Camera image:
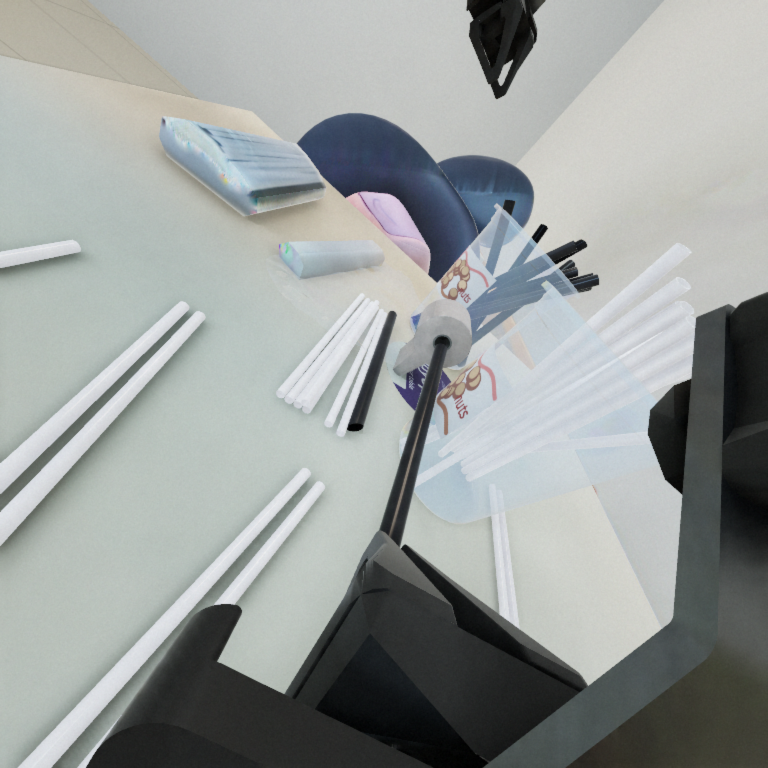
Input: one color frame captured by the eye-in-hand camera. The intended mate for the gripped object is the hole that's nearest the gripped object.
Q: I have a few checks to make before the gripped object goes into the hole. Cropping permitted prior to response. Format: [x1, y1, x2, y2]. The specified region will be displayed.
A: [390, 290, 490, 390]
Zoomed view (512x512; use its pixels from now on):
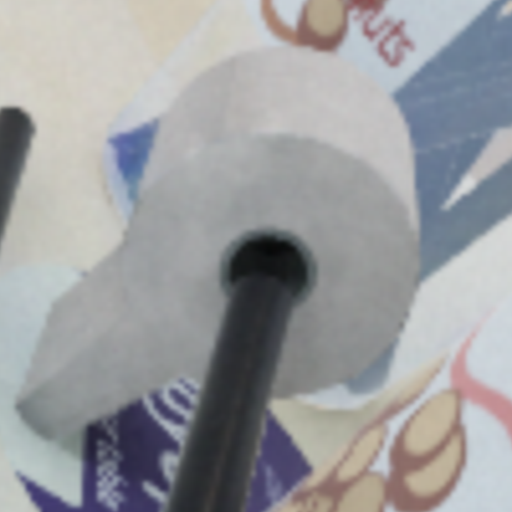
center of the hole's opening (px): [267, 272]
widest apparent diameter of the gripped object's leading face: 66 px
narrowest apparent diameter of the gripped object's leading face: 56 px
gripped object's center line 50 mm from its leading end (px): [213, 473]
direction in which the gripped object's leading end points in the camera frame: [0.28, -0.59, 0.76]
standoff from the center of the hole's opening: 12.6 mm
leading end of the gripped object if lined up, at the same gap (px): [263, 304]
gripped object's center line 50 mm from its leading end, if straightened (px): [241, 455]
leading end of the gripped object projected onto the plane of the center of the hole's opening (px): [263, 271]
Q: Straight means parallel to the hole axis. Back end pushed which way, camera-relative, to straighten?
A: Toward the camera.
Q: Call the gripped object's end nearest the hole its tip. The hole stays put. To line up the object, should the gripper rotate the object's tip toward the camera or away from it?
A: Rotate the tip 4.5° away from the camera.
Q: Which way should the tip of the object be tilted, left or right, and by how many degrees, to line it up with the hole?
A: Left, 4.3 degrees
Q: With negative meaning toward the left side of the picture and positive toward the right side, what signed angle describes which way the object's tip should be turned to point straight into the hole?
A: -4.3°
